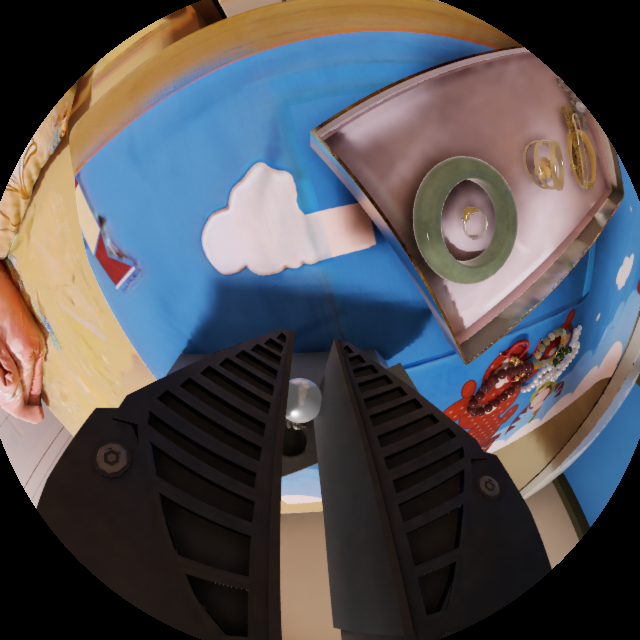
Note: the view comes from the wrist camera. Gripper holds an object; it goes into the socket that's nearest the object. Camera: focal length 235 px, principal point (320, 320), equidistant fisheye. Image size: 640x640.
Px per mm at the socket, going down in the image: 2.2
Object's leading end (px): (294, 426)
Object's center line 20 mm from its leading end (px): (302, 389)
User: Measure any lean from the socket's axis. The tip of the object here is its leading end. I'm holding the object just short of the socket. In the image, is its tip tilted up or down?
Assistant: Down
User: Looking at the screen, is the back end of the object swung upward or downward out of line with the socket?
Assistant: upward
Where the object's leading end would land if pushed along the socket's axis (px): (290, 438)
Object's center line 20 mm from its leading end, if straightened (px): (298, 411)
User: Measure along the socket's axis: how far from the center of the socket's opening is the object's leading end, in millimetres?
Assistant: Hard to tell from nearly end-on: probably 17 to 29 mm. A side view would help.
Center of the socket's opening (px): (289, 437)
